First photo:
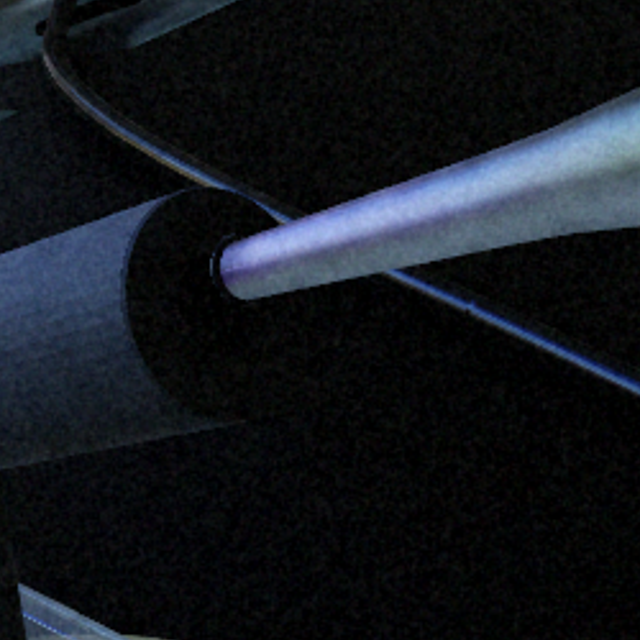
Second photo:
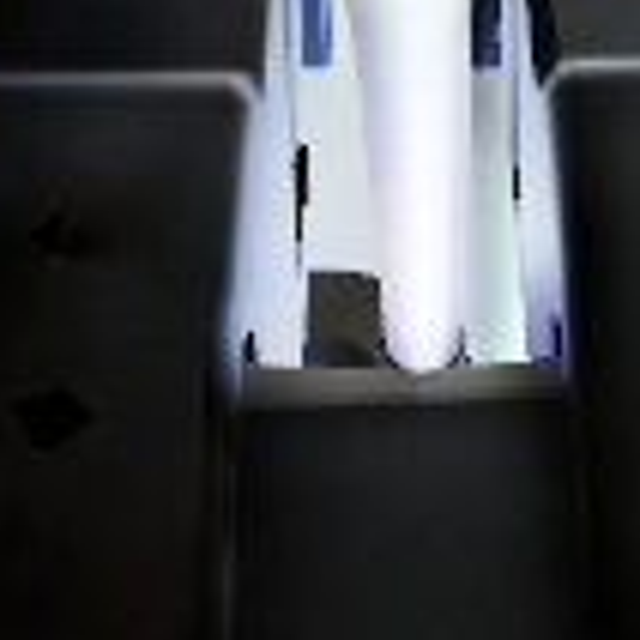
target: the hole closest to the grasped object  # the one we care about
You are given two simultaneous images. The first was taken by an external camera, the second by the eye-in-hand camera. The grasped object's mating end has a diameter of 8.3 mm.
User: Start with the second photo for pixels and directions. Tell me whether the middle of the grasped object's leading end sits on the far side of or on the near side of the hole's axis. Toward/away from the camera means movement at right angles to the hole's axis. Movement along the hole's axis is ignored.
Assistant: near side
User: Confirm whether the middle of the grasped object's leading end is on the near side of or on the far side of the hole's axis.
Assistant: near side
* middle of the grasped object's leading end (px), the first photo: x=236, y=271
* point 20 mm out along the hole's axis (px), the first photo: x=367, y=263
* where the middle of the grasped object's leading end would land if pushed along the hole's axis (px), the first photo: x=154, y=294
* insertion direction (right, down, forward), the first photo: [-0.54, 0.13, 0.83]
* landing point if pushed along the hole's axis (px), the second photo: x=420, y=440
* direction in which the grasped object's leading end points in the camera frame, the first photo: [-0.58, 0.13, 0.81]
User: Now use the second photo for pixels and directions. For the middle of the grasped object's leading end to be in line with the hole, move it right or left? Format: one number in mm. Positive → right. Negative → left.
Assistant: -6.9
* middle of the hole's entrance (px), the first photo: x=222, y=303
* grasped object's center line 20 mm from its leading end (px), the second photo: x=418, y=173
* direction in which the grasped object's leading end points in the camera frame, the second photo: [-0.02, 0.69, 0.72]
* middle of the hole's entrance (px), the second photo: x=322, y=398
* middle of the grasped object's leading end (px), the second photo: x=423, y=347
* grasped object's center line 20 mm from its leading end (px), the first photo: x=402, y=225
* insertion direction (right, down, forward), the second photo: [-0.05, 0.68, 0.73]
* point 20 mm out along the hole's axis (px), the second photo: x=322, y=237
